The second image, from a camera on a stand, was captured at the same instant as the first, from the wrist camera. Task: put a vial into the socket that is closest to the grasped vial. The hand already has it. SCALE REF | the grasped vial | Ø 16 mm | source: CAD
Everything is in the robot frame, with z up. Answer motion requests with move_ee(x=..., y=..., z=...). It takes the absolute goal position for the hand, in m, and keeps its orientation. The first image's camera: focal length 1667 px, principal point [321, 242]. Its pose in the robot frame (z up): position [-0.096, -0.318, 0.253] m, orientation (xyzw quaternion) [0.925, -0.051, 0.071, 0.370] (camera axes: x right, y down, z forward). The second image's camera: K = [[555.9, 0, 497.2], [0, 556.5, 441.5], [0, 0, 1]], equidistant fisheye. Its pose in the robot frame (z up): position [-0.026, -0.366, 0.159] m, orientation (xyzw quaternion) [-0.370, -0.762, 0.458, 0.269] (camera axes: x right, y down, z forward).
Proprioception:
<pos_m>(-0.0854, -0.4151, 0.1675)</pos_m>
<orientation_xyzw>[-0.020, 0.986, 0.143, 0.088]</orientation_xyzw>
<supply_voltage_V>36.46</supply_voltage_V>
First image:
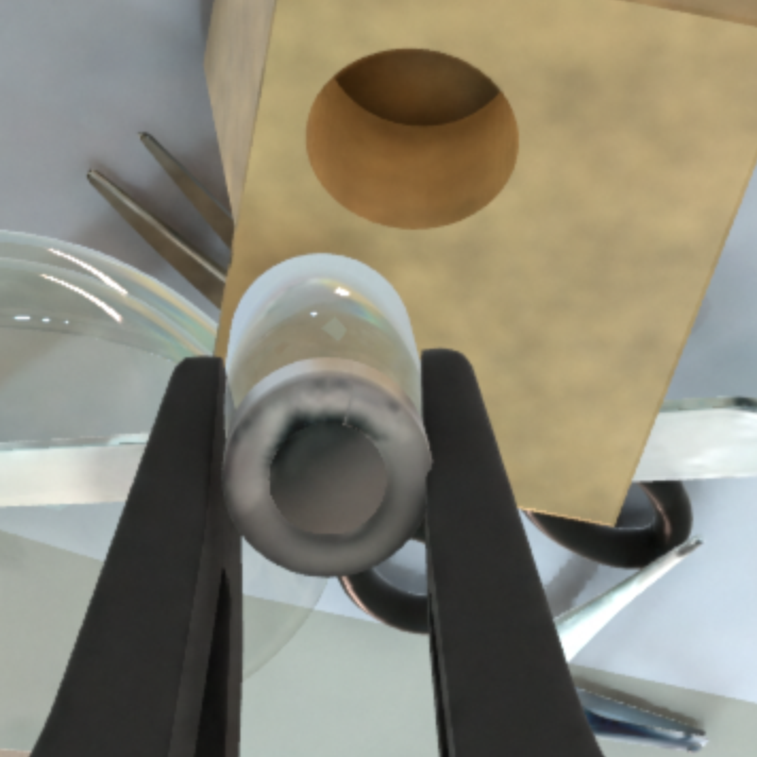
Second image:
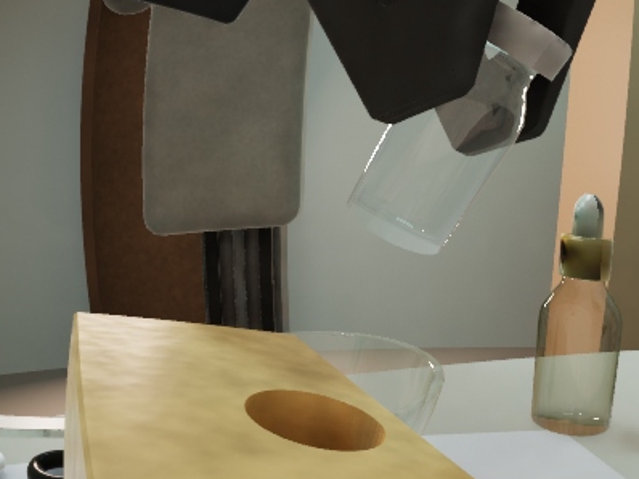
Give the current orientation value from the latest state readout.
[-0.020, 0.986, 0.143, 0.088]
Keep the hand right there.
move_ee(x=-0.0854, y=-0.4151, z=0.1675)
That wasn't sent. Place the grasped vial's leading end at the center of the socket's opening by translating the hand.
move_ee(x=-0.0715, y=-0.4174, z=0.1401)
